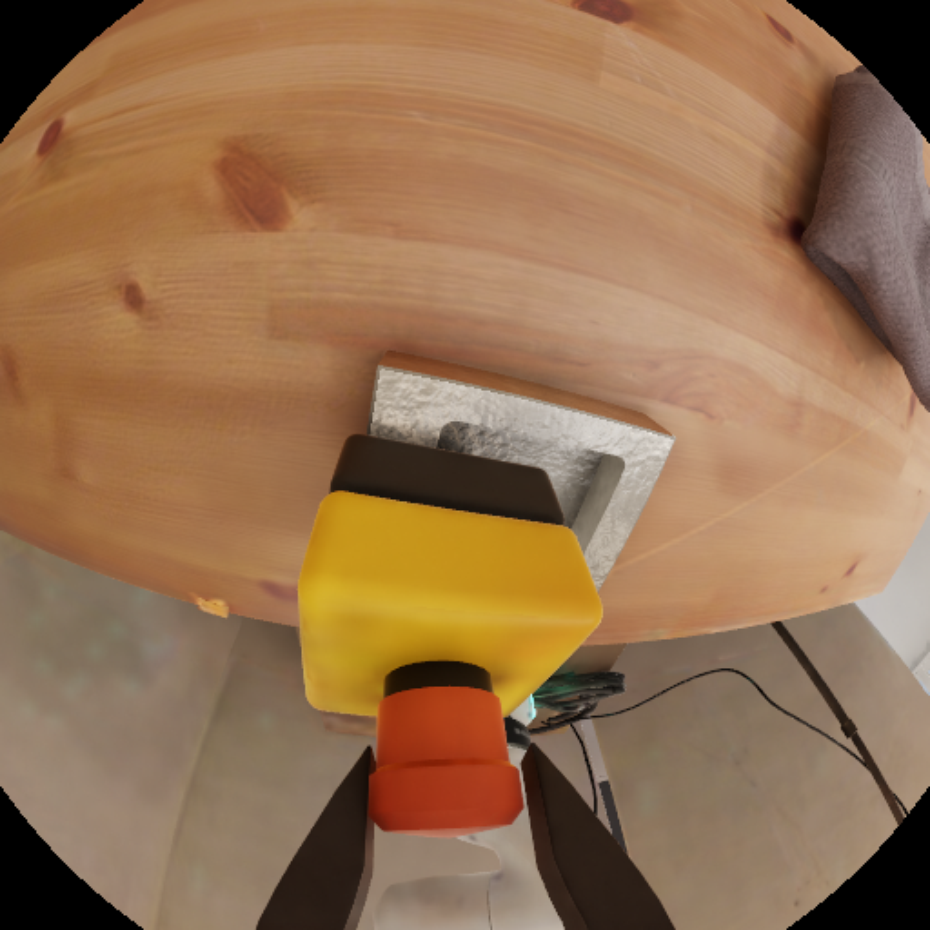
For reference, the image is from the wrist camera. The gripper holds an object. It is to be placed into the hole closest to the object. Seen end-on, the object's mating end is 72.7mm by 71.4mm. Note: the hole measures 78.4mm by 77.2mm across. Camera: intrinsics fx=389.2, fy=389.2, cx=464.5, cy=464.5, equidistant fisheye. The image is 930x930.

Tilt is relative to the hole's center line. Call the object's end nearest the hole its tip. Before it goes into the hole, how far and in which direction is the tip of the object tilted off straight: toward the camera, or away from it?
8° toward the camera
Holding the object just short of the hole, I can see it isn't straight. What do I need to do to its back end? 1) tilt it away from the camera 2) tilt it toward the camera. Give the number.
2
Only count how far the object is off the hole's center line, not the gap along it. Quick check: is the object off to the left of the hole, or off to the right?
It's off to the left.
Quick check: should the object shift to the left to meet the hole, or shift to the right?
It should shift to the right.
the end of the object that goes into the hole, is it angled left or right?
right
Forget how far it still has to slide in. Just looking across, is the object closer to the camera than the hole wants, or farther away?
closer
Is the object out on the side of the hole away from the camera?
No
